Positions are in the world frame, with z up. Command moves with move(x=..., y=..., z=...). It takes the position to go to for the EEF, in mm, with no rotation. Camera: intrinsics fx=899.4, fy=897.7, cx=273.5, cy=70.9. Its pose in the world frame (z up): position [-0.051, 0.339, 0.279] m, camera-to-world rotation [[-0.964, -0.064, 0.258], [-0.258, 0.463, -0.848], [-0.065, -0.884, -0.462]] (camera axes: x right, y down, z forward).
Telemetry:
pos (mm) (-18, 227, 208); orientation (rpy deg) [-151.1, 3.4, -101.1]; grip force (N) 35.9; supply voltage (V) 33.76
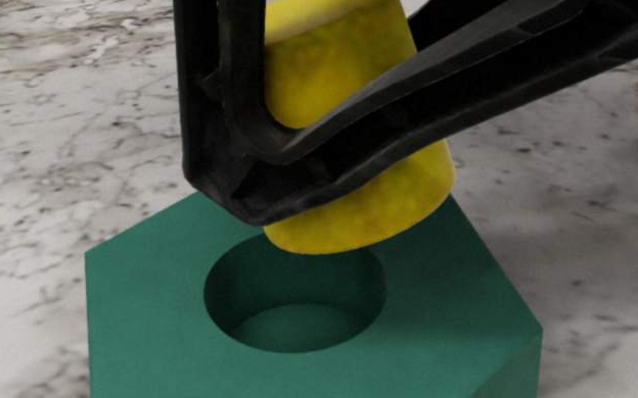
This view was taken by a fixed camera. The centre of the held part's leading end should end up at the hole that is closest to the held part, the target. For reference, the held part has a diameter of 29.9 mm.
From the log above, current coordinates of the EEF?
(-18, 227, 208)
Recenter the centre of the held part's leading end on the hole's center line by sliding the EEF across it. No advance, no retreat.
move(x=-5, y=222, z=208)
